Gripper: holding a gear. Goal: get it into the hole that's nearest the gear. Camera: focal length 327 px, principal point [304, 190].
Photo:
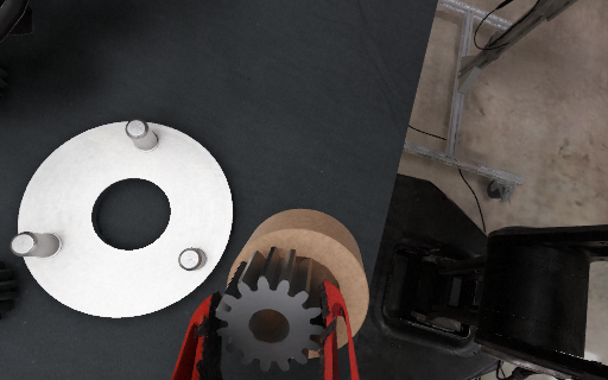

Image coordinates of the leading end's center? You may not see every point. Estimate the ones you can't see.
[279, 289]

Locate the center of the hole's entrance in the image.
[296, 297]

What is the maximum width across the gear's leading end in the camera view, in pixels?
93 px

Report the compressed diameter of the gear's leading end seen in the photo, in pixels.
81 px

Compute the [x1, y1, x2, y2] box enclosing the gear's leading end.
[233, 246, 326, 328]

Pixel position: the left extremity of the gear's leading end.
[233, 278]

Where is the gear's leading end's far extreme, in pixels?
[270, 327]

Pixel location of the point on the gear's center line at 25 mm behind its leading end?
[269, 325]

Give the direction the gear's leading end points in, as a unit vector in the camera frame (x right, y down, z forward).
[0.08, -0.27, 0.96]

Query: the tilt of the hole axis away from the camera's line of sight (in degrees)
31°

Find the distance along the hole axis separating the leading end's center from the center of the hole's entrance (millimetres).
11.7 mm

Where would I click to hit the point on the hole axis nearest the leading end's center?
[294, 310]

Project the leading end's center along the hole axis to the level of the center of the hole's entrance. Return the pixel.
[282, 276]

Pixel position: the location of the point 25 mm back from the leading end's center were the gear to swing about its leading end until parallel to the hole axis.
[269, 322]

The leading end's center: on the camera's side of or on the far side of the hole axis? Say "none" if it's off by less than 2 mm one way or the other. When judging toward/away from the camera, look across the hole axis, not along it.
camera's side

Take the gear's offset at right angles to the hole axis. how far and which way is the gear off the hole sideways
8.9 mm left

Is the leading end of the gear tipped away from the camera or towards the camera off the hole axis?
towards
